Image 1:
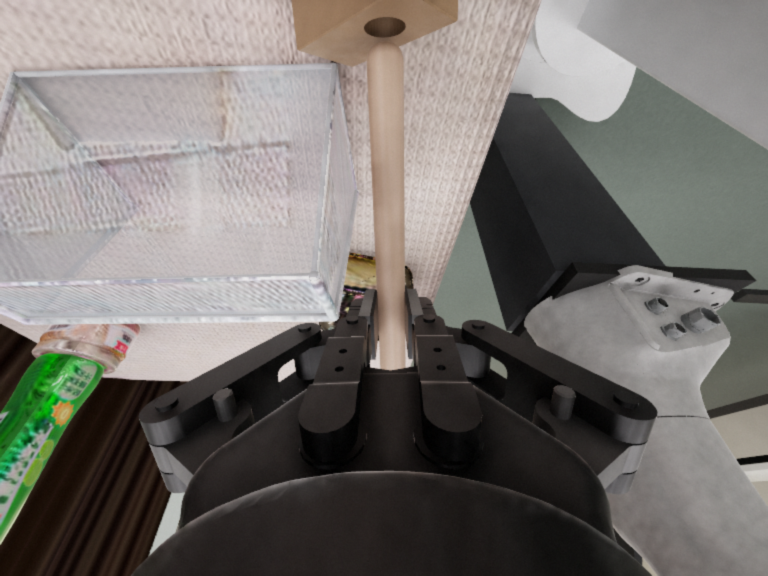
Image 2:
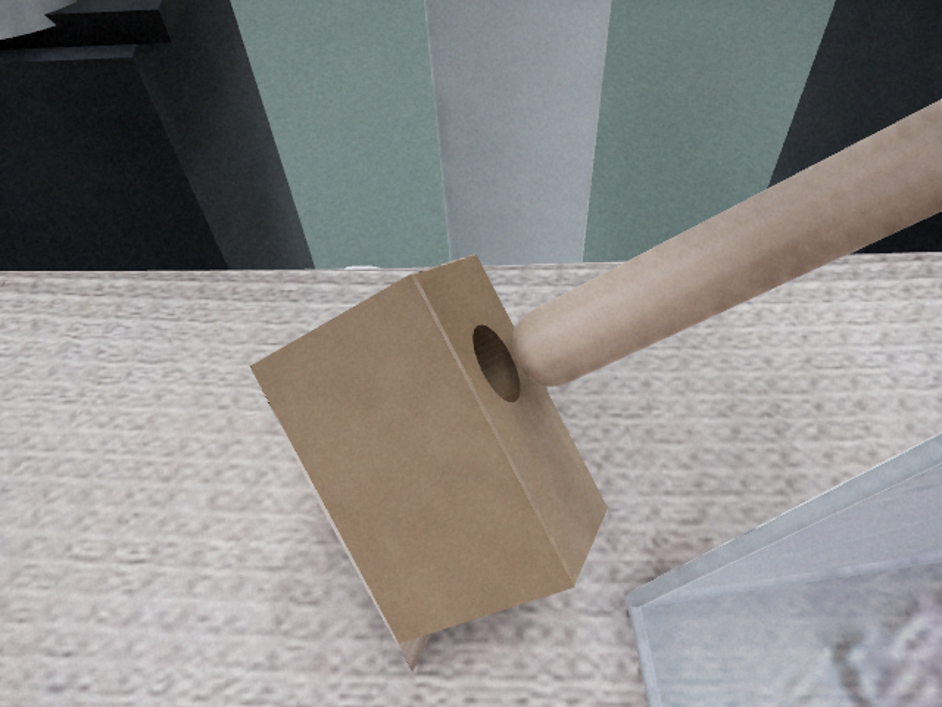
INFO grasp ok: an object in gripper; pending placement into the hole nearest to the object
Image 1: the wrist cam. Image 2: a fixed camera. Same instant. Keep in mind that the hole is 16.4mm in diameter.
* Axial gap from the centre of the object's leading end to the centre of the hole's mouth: 5 mm
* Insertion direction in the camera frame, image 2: [-0.82, 0.41, 0.41]
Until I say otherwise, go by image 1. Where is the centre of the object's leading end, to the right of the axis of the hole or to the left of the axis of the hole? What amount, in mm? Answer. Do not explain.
0 mm
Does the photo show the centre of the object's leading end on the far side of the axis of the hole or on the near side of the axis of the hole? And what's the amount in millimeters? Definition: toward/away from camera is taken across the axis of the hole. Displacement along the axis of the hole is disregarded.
Far side, 2 mm
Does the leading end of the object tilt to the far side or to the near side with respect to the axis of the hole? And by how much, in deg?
Far side, 1°
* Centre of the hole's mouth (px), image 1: (384, 27)
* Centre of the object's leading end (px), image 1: (384, 45)
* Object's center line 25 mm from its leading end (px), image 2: (641, 302)
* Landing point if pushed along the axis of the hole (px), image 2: (503, 369)
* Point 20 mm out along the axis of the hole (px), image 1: (386, 87)
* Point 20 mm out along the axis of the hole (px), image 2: (588, 319)
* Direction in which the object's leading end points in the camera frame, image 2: [-0.81, 0.41, 0.43]
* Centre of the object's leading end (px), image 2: (524, 359)
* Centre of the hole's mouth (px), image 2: (497, 363)
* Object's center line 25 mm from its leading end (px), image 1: (386, 115)
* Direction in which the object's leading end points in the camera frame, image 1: [-0.03, -0.94, -0.33]
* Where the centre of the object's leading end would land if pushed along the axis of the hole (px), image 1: (384, 30)
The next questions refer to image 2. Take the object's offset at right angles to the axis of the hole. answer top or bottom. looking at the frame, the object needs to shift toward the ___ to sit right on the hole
top
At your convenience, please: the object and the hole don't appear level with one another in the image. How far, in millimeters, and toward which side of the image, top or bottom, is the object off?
Toward the bottom, 2 mm
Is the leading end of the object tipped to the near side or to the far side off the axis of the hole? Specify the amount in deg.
Far side, 1°
